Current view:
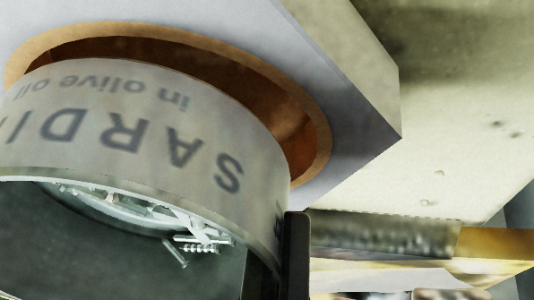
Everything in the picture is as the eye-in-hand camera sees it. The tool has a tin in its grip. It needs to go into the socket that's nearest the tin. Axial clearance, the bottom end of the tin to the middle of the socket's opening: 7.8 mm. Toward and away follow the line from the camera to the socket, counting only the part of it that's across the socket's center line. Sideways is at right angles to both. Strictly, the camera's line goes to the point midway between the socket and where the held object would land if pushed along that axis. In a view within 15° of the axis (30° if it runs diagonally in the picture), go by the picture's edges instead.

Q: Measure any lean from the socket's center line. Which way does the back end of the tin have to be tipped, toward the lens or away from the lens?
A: Away from the lens

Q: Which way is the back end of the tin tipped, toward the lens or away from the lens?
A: Toward the lens

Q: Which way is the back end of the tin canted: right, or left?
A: It's canted left.

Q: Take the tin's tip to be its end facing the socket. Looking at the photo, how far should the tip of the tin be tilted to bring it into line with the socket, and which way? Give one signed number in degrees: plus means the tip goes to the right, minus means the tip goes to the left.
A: -3.6°

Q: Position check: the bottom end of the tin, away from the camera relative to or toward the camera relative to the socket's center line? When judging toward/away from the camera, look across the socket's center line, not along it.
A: away

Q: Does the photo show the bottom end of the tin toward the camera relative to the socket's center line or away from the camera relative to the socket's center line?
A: away

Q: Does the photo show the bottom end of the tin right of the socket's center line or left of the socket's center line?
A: left

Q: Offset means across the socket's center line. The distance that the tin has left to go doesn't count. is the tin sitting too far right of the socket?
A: no
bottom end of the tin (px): (154, 166)
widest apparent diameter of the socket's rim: 303 px
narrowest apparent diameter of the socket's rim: 146 px
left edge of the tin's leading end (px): (5, 125)
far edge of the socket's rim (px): (164, 189)
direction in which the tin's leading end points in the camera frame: [0.08, -0.78, 0.62]
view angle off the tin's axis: 55.6°
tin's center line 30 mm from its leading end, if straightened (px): (128, 266)
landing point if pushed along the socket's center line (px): (159, 143)
